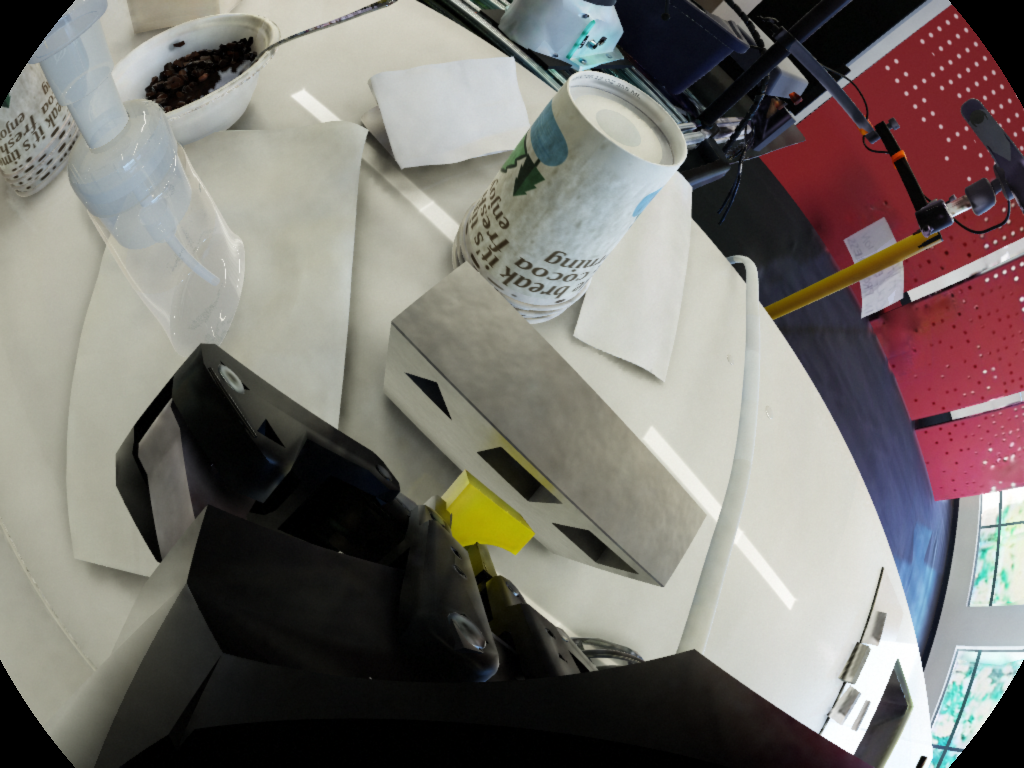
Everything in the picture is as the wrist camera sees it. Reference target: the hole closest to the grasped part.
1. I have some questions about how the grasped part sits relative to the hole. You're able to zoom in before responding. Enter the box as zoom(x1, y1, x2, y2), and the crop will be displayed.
zoom(420, 390, 600, 570)
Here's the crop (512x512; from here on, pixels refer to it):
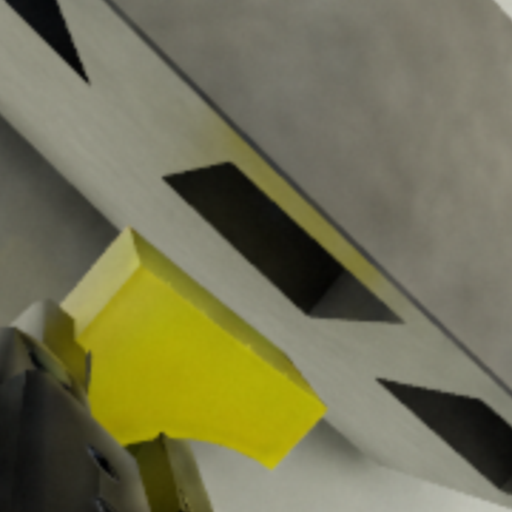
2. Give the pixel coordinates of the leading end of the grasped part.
[222, 308]
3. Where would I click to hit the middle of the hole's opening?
[274, 246]
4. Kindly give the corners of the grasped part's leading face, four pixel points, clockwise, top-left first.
[132, 218], [286, 345], [331, 411], [140, 259]
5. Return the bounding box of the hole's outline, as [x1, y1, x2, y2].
[160, 155, 408, 326]
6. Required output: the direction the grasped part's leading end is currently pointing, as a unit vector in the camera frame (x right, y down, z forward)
[0.65, -0.75, 0.14]
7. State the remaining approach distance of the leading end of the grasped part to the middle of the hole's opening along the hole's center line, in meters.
0.0104 m
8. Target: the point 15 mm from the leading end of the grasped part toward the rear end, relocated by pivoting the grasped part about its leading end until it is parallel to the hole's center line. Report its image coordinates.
[147, 393]
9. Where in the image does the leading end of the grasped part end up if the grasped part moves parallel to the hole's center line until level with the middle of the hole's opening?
[272, 250]
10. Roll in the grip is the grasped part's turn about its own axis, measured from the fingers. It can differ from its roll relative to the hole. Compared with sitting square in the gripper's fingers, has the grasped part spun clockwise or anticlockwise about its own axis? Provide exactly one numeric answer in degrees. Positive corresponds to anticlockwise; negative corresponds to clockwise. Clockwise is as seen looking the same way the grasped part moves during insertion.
1
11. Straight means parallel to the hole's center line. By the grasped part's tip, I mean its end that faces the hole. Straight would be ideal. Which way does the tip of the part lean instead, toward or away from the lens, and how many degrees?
Toward the lens, 16°
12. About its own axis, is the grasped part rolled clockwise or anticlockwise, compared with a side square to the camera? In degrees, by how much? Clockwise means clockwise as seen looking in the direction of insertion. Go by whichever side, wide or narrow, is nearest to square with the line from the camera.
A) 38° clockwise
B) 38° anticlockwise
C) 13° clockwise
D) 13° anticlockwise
C
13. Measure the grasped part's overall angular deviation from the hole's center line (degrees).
16
